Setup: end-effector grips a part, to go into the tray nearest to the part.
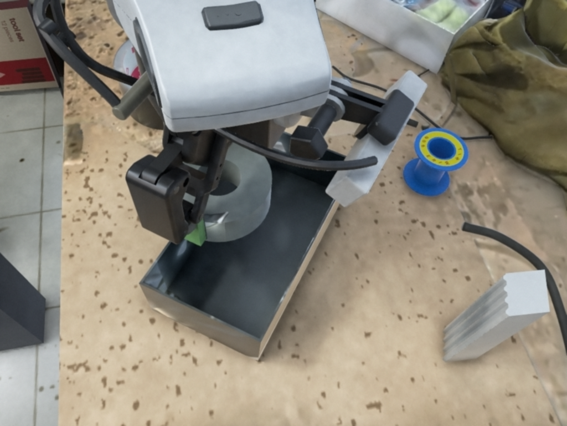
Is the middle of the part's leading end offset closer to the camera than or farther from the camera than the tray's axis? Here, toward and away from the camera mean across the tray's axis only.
farther
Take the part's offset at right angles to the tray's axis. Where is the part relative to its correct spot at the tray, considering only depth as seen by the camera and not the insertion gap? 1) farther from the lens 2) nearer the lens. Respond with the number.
1
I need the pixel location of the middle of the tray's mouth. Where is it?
[258, 216]
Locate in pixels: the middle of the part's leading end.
[220, 197]
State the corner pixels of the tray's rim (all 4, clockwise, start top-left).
[257, 120], [354, 161], [259, 342], [142, 282]
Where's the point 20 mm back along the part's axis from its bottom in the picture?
[219, 183]
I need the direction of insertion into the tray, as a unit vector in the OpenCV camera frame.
[-0.06, 0.52, 0.85]
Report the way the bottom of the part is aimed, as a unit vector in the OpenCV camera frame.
[-0.06, 0.53, 0.85]
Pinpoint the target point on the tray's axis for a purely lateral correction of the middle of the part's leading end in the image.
[258, 212]
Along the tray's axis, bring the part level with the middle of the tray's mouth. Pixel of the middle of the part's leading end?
[220, 201]
